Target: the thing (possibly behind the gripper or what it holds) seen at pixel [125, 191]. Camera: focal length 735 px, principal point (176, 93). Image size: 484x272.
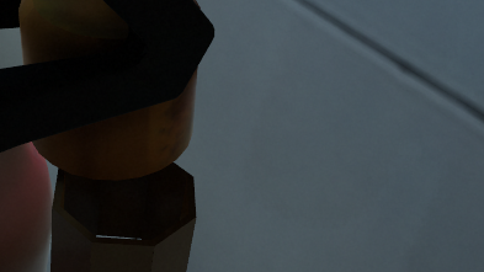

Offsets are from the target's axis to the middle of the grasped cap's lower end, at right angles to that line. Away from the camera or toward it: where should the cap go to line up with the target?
Toward it

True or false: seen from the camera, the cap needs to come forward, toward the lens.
True

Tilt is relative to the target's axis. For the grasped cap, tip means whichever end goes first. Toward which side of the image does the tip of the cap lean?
Right

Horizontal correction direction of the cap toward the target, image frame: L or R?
R

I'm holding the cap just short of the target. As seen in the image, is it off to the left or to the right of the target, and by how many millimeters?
To the left, 4 mm

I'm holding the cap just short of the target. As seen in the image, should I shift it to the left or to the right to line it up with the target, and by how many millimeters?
To the right, 4 mm
